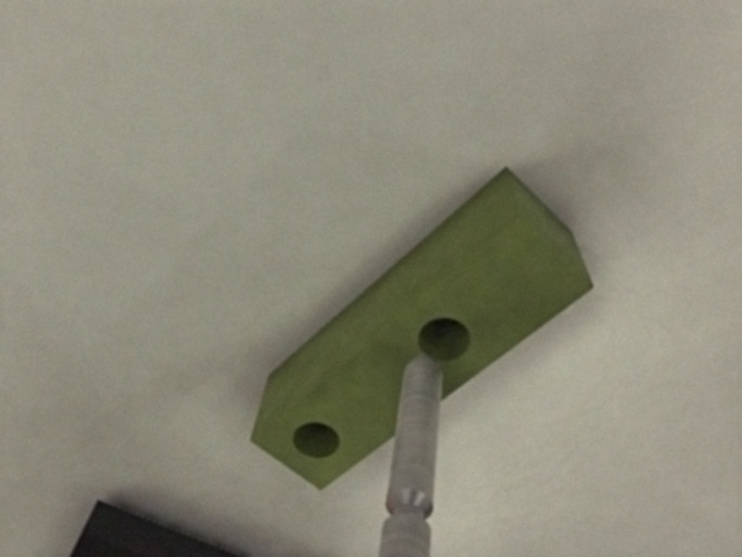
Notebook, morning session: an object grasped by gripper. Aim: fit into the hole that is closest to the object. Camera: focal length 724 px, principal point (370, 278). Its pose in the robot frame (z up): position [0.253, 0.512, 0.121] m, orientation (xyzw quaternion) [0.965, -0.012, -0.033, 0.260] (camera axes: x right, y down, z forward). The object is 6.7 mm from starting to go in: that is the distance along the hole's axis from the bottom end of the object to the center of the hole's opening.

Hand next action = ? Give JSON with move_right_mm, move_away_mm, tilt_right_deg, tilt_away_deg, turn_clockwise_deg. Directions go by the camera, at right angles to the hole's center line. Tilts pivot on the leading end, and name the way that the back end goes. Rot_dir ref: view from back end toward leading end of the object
{"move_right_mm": 3.3, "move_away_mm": 0.5, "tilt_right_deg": 4, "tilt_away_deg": 1, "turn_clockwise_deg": 0}
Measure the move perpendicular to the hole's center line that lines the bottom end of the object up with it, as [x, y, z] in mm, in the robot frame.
[3.3, -0.4, 0.0]
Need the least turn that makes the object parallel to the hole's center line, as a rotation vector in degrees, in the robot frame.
[1, 4, 0]
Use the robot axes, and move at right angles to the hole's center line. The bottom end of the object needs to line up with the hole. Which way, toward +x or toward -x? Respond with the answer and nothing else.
+x
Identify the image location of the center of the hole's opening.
(444, 339)
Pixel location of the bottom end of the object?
(424, 361)
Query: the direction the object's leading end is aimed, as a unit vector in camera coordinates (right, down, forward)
[0.13, -0.49, 0.86]
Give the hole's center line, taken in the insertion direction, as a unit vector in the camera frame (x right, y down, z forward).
[0.06, -0.50, 0.86]
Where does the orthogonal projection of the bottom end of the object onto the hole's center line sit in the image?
(445, 363)
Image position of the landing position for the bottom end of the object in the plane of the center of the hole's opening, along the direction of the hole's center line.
(424, 337)
